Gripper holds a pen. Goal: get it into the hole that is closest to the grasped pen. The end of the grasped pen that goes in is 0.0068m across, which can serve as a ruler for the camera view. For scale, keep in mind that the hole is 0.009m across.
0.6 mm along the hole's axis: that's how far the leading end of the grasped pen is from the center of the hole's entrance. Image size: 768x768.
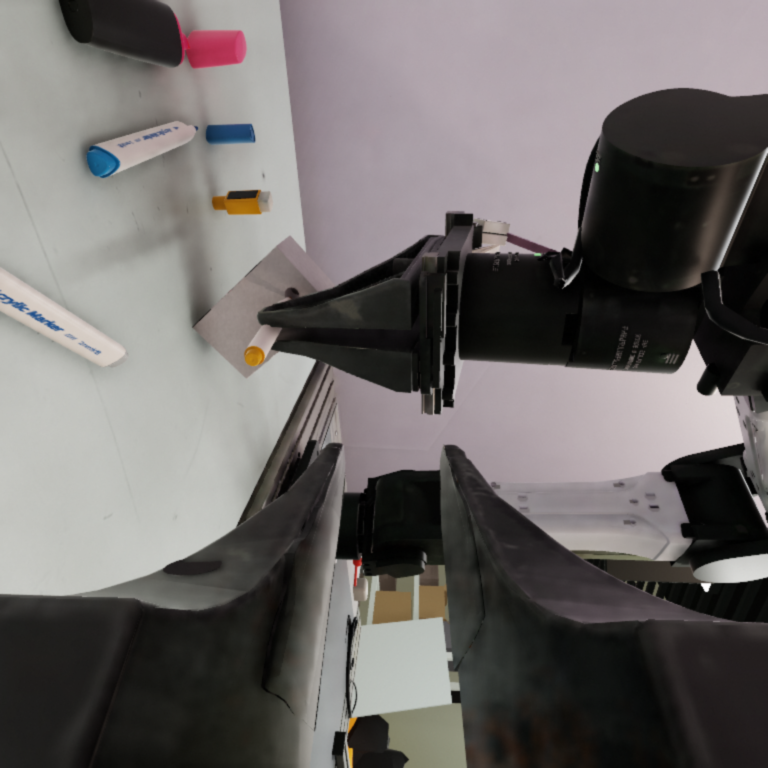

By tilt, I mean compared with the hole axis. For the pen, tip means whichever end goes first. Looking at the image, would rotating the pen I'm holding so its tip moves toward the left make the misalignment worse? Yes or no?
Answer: Yes
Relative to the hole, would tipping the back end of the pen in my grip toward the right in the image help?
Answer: No
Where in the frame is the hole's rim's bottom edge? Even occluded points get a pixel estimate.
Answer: (292, 302)
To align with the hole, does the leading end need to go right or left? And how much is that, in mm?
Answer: 1 mm right
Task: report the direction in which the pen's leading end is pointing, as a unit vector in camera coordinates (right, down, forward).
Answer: [0.02, -0.46, 0.89]
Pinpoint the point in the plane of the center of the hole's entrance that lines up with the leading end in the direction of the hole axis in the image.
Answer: (290, 297)
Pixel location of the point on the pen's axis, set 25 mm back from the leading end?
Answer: (281, 312)
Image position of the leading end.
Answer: (290, 298)
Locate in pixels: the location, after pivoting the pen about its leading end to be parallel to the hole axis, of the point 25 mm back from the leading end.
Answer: (279, 311)
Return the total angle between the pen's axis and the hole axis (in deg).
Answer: 3
